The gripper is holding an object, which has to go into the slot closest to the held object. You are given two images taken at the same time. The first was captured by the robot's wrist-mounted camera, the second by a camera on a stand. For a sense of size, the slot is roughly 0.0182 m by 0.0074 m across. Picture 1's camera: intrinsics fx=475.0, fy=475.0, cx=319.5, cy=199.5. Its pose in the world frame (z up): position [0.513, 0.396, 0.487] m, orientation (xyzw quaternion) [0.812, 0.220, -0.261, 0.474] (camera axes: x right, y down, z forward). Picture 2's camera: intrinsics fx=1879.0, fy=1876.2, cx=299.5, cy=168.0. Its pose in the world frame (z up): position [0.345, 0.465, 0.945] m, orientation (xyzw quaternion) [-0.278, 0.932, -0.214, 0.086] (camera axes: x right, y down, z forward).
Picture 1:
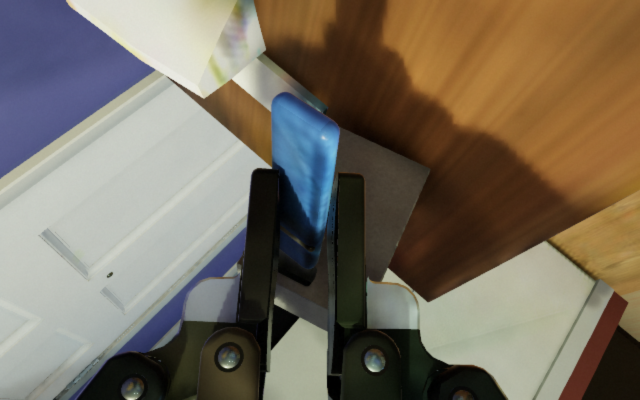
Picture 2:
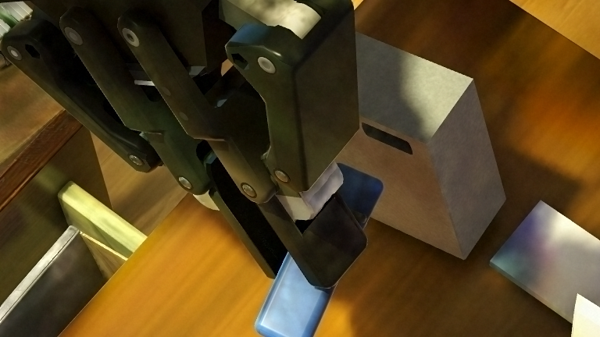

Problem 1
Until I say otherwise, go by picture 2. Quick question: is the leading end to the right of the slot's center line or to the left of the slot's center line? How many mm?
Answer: 0.4 mm left

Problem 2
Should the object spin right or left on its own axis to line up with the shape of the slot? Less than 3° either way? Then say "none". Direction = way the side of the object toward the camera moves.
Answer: left

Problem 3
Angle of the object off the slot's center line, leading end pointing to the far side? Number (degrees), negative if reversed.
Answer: -5

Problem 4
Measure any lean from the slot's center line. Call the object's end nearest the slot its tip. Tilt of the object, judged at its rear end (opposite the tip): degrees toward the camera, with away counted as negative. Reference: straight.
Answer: -5°

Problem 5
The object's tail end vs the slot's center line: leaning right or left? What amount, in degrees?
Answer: 9° right

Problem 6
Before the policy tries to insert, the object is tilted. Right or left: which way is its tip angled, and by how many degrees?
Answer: Left, 9 degrees

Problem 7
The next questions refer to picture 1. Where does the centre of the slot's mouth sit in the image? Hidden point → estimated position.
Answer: (290, 266)

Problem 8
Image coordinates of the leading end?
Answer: (293, 252)

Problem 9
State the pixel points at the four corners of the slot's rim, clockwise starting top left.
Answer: (271, 244), (319, 269), (309, 288), (260, 263)

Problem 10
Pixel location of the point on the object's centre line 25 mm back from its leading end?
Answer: (298, 203)

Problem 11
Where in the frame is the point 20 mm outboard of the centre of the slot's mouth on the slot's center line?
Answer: (293, 243)

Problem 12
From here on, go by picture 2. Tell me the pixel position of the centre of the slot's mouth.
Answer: (386, 138)

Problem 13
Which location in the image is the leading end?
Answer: (360, 172)

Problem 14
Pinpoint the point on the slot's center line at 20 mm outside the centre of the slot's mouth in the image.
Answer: (350, 188)

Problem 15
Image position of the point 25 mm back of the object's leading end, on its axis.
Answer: (324, 244)

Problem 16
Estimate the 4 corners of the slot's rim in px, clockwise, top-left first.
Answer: (359, 120), (409, 142), (414, 156), (364, 134)

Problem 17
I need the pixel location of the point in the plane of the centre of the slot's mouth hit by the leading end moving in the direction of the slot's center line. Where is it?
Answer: (385, 137)

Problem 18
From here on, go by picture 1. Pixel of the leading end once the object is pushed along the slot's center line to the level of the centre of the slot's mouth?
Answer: (291, 267)
